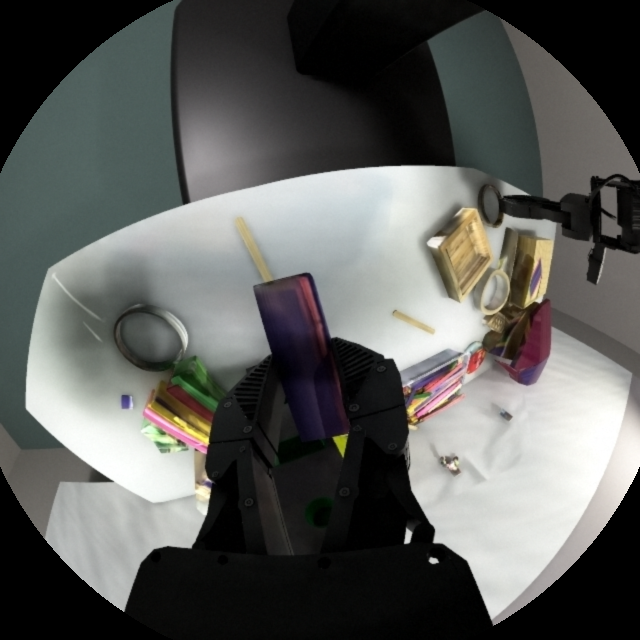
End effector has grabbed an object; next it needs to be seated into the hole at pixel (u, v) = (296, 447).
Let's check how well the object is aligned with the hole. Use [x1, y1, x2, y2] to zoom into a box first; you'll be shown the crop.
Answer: [210, 220, 470, 480]
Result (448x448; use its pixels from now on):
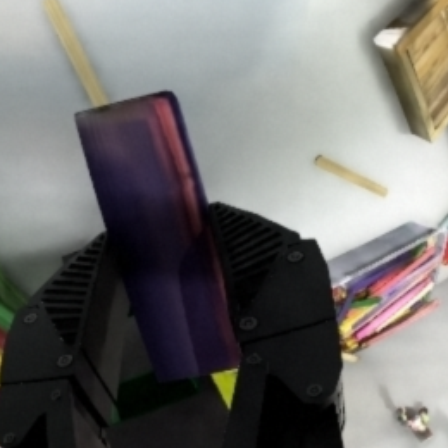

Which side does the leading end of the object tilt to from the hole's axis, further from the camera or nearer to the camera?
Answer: Nearer

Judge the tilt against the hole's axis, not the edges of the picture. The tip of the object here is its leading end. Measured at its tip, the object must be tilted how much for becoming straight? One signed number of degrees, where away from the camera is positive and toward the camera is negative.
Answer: +13°

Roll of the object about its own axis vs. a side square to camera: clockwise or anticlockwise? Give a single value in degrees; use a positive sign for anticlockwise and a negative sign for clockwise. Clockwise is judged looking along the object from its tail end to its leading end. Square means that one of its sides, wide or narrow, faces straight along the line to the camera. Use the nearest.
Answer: -9

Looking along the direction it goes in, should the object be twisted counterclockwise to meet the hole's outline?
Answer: Yes.

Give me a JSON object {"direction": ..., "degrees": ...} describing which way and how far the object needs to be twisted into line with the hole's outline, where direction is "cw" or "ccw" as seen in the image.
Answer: {"direction": "ccw", "degrees": 16}

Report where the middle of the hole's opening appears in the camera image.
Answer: (149, 391)

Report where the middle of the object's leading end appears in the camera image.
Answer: (204, 364)

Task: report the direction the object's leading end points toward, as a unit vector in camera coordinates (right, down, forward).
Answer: [0.24, 0.94, 0.24]

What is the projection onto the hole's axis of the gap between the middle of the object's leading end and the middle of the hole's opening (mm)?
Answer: 9.4

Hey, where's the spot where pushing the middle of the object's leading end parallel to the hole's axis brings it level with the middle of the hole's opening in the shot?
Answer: (208, 375)
